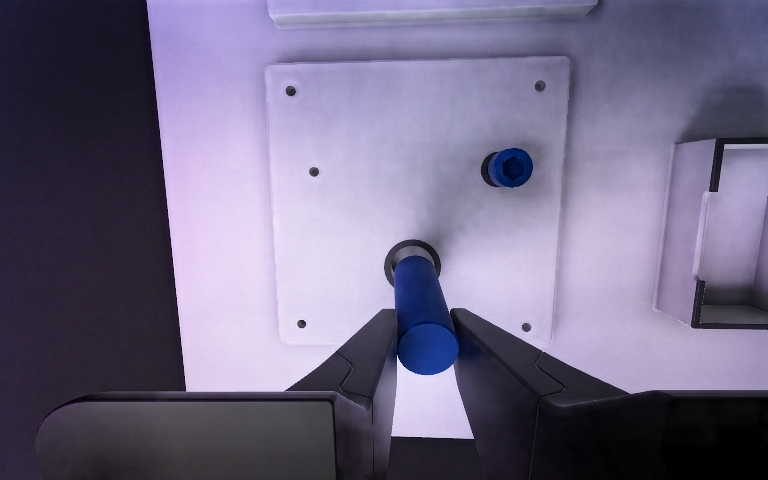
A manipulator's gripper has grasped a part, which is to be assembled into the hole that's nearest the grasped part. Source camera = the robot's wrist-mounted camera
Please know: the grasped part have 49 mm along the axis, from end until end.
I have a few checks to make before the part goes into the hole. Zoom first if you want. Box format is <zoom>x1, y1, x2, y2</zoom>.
<zoom>340, 210, 510, 380</zoom>
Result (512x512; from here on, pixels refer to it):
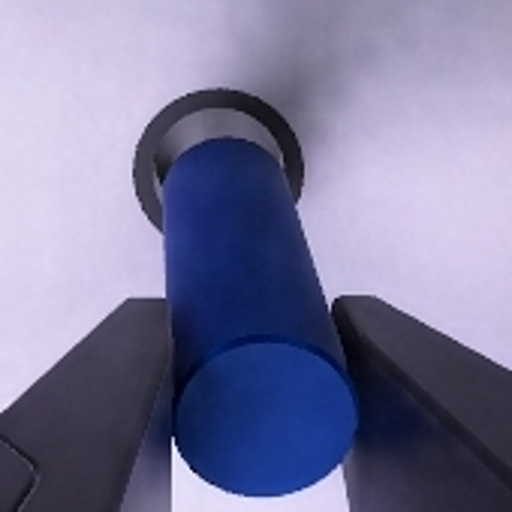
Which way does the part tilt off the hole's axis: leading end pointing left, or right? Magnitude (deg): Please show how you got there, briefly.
Leading end at [225, 195]
30 mm back along its center line: [245, 310]
If it were straight, that would be at [233, 271]
The difference has a component of 13.3 px right
At about 9.96 px/mm, that's 13.3 / 9.96 = 1.3 mm
Its back end leans asin(1.3 / 30) = 2° that way, so its leading end points left
Final answer: left, 2°
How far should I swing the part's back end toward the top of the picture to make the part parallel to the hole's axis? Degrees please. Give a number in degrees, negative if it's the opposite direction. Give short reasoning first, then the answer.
Leading end at [225, 195]
30 mm back along its center line: [245, 310]
If it were straight, that would be at [233, 271]
The difference has a component of 40.3 px toward the bottom of the picture
At about 9.51 px/mm, that's 40.3 / 9.51 = 4.2 mm
Its back end leans asin(4.2 / 30) = 8° that way, so its leading end points toward the top of the picture
Final answer: 8
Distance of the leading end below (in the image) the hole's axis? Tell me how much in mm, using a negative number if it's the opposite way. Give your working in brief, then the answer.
Leading end at [225, 195], hole at [218, 172]
Gap along the axis ≈ 3.7 mm
Pushed straight in, it lands at [224, 187]
Its miss has a component of 15.1 px toward the bottom of the picture
Scale that way ≈ 7.47 px/mm
Offset = 15.1 / 7.47 = 2.0 mm
Final answer: 2.0
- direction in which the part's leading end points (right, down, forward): [0.01, -0.30, 0.95]
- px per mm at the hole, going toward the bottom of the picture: 7.5
